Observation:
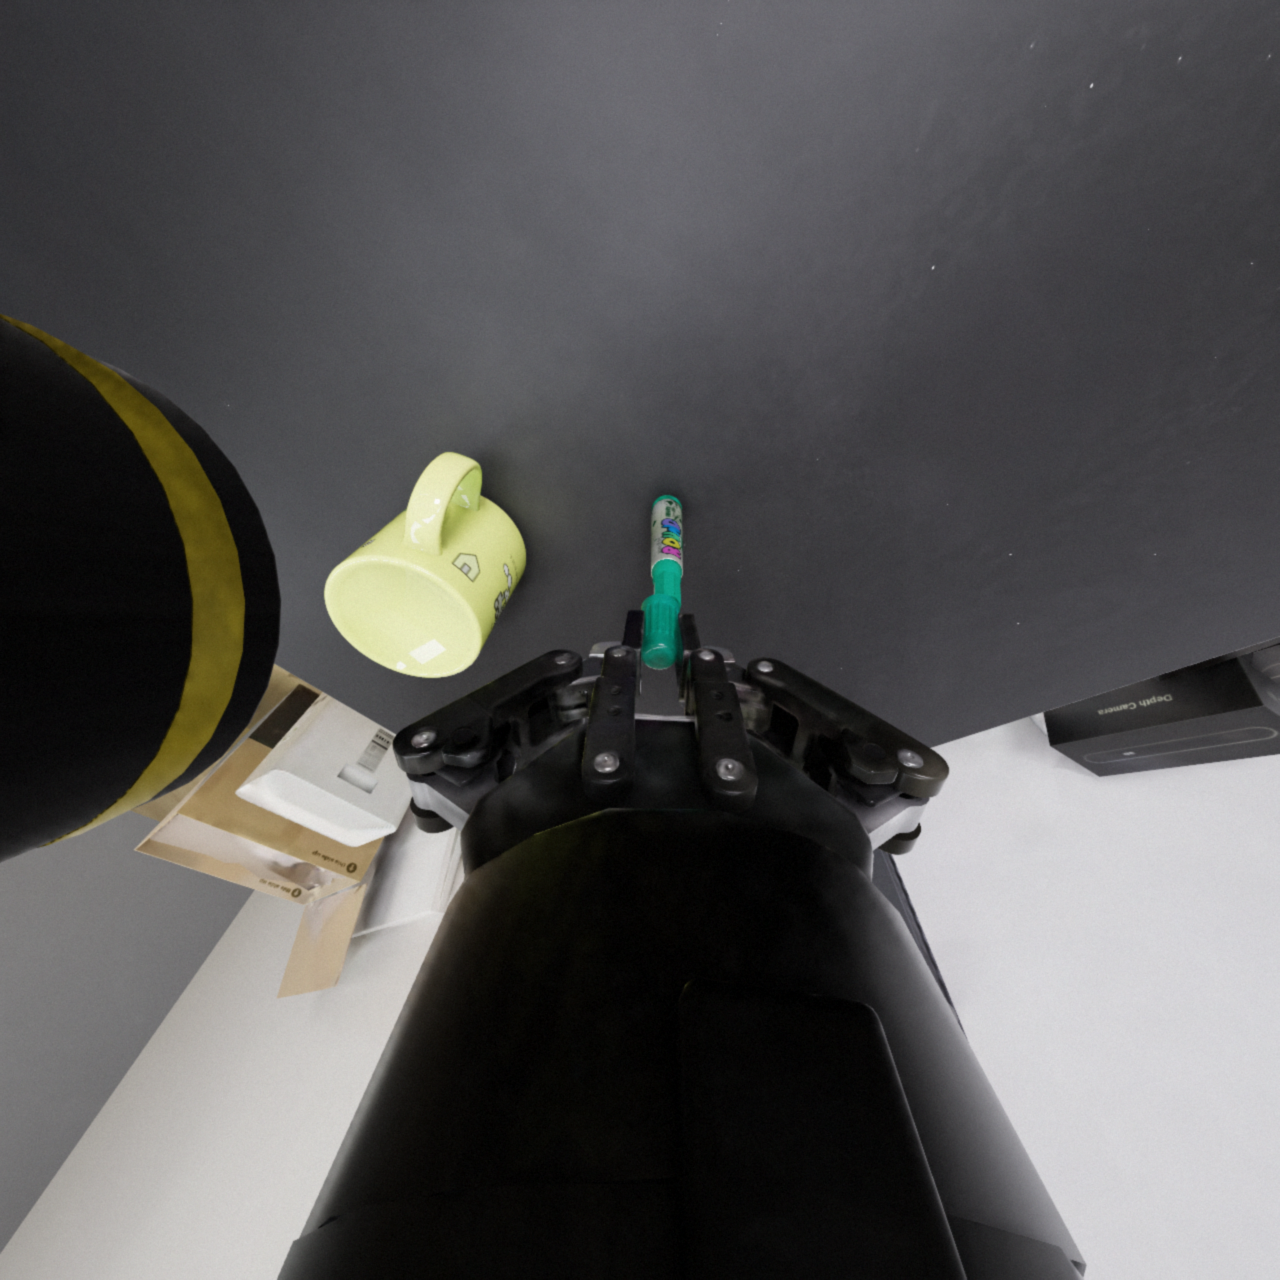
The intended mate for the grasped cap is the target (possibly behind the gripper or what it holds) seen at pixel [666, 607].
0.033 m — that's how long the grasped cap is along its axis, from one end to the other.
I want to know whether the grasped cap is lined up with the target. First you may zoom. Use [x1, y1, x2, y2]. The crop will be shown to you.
[600, 570, 710, 680]
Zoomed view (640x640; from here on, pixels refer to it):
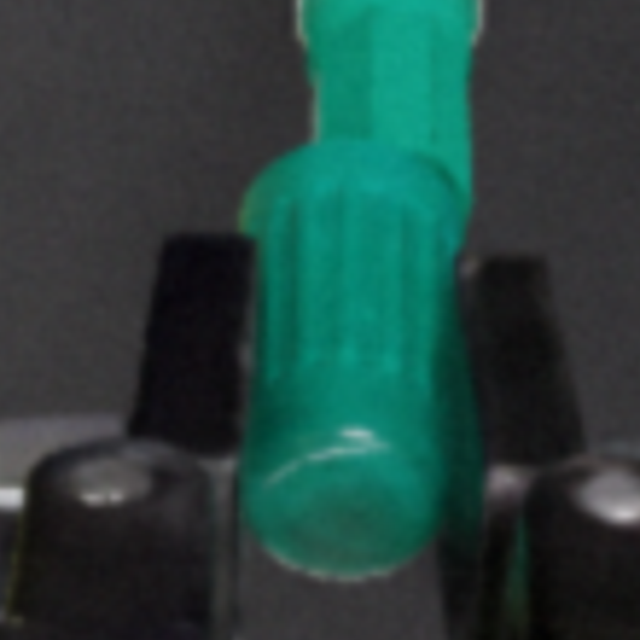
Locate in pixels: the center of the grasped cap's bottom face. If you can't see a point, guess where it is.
(347, 227)
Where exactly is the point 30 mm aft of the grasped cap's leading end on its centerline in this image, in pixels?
(341, 490)
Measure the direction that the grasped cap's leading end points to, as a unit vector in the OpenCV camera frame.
[0.05, -0.66, 0.75]
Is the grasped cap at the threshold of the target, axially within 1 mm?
Yes
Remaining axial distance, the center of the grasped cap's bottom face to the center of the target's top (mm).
1 mm
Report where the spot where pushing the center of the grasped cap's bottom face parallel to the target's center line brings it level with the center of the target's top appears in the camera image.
(347, 221)
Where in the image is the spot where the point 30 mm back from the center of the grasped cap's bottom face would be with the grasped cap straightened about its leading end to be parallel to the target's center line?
(341, 478)
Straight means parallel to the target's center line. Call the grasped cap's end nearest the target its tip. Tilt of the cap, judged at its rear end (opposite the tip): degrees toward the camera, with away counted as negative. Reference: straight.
-2°
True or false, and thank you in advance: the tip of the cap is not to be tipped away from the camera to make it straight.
False
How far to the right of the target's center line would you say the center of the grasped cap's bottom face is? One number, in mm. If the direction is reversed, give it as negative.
-3
